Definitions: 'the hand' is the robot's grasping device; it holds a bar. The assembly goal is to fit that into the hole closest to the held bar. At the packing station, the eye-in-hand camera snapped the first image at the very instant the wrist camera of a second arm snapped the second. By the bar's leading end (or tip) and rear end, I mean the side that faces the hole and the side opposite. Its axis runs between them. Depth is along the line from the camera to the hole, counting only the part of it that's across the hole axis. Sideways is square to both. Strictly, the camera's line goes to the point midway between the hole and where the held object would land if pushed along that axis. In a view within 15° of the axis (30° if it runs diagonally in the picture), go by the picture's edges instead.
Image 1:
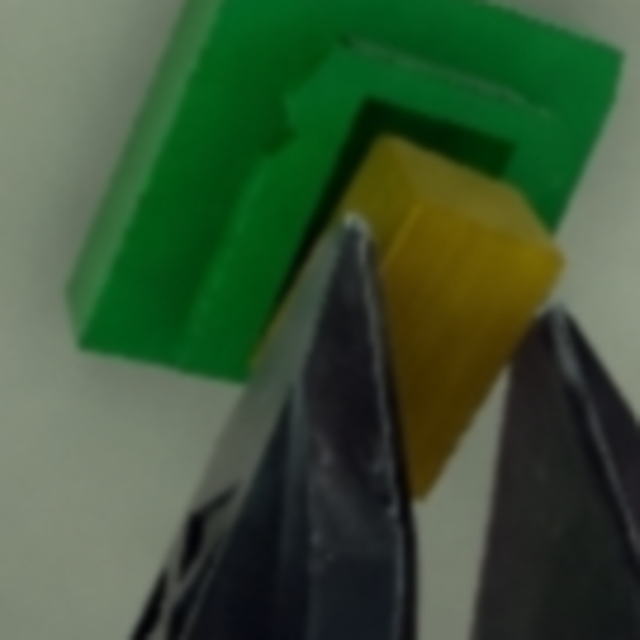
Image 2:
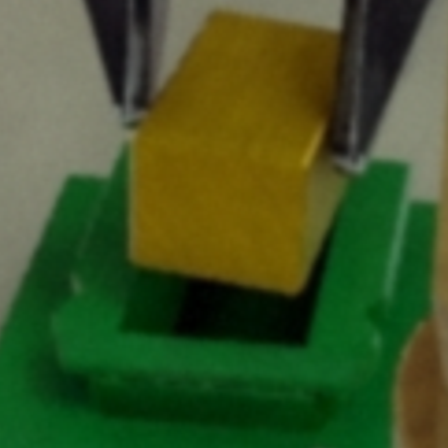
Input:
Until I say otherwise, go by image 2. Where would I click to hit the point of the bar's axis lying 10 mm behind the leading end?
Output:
(255, 119)

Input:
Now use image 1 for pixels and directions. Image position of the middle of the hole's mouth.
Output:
(387, 246)

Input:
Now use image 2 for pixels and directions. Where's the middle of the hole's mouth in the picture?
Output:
(238, 249)

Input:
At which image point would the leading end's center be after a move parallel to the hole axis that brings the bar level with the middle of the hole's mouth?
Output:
(251, 241)

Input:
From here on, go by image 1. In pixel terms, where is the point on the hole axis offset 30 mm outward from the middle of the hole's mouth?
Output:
(509, 420)

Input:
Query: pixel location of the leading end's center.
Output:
(384, 275)

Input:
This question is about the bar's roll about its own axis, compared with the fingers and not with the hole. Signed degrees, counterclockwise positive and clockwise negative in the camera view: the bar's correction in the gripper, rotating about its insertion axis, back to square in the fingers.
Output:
8°

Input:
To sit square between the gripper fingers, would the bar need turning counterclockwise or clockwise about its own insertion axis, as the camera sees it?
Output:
Counterclockwise

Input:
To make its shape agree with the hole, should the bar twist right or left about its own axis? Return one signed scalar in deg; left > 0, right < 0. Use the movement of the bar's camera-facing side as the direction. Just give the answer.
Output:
5

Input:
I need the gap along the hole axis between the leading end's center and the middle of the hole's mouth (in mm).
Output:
3.8 mm

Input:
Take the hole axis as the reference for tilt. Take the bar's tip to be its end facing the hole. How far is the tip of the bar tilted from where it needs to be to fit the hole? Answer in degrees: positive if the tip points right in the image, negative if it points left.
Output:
+6°

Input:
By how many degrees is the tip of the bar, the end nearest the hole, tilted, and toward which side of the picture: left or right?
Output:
6° to the right

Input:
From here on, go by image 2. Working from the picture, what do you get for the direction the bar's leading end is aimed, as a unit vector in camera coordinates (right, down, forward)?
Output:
[-0.12, 0.82, 0.55]

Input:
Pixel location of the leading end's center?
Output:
(250, 209)

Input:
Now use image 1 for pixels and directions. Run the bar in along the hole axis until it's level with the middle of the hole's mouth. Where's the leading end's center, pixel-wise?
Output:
(372, 257)

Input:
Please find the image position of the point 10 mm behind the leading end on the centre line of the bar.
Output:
(410, 333)

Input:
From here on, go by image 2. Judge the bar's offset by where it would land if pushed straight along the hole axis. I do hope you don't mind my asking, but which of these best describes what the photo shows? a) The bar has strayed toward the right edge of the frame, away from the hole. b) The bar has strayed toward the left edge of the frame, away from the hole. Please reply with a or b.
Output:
a

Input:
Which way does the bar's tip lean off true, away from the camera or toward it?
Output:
Toward
